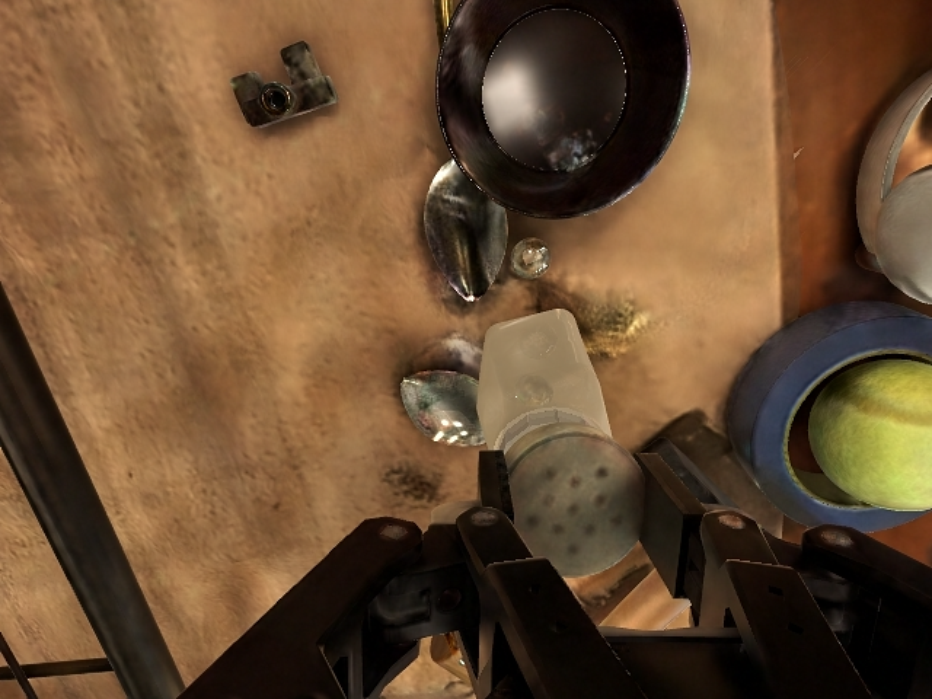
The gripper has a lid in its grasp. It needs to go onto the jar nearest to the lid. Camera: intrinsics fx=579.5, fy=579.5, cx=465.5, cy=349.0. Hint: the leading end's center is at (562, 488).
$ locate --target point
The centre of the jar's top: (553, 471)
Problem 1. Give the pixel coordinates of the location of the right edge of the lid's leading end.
(631, 476)

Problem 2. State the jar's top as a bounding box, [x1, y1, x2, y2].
[497, 422, 609, 517]

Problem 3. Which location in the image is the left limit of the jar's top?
(497, 479)

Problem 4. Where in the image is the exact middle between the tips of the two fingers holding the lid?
(565, 483)

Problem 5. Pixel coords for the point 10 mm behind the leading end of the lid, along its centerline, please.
(569, 499)

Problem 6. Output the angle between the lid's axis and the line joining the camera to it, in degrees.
21

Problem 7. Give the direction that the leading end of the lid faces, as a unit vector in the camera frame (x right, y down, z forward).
[-0.02, -0.08, 1.00]

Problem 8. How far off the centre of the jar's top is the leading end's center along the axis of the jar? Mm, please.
13.4 mm

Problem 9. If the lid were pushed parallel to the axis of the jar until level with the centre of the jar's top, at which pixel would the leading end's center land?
(558, 463)

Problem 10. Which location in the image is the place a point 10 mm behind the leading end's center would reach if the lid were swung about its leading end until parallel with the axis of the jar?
(566, 509)

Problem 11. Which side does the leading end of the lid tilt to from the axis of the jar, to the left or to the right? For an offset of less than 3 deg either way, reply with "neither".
left

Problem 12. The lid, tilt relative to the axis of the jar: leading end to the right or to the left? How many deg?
7 deg left

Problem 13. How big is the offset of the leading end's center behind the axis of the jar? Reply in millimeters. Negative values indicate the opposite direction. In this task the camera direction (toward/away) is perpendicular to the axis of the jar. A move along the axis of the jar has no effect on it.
-2.5

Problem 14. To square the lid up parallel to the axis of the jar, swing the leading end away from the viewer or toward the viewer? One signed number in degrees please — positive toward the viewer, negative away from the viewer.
+15

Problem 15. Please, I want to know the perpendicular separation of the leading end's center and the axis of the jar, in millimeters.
3.3
